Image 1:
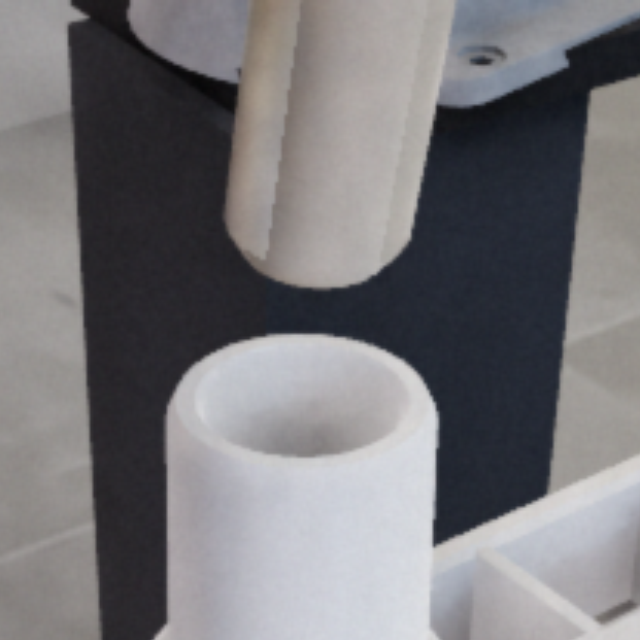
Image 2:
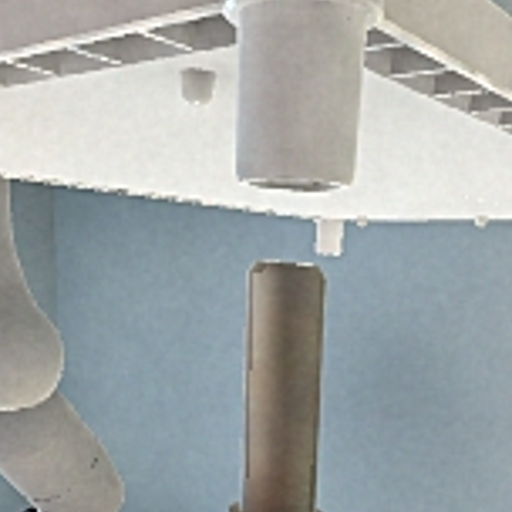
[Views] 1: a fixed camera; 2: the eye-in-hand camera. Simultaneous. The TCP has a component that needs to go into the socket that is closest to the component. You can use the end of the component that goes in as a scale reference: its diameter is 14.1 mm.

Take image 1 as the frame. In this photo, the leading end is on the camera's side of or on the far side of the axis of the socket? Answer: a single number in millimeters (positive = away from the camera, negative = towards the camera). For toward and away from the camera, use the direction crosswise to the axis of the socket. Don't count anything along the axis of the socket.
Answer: -0.7

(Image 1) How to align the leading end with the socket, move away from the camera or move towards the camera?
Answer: Away

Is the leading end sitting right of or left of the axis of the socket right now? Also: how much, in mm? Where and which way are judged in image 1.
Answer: Right, 0.3 mm

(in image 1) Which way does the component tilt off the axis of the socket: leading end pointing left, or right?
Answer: Left

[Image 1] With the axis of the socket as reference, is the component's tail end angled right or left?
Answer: Right
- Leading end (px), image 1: (308, 252)
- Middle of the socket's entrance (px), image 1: (301, 398)
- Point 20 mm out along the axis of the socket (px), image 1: (306, 146)
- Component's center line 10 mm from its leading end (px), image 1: (327, 121)
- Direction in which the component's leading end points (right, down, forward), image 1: [-0.09, 0.76, 0.65]
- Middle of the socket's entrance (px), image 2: (294, 185)
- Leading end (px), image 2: (287, 260)
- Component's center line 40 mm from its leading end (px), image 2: (272, 475)
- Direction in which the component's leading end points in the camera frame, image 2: [0.07, -0.95, -0.31]
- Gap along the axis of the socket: 12.4 mm
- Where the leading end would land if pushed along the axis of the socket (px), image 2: (290, 185)
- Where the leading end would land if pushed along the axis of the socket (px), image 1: (305, 403)
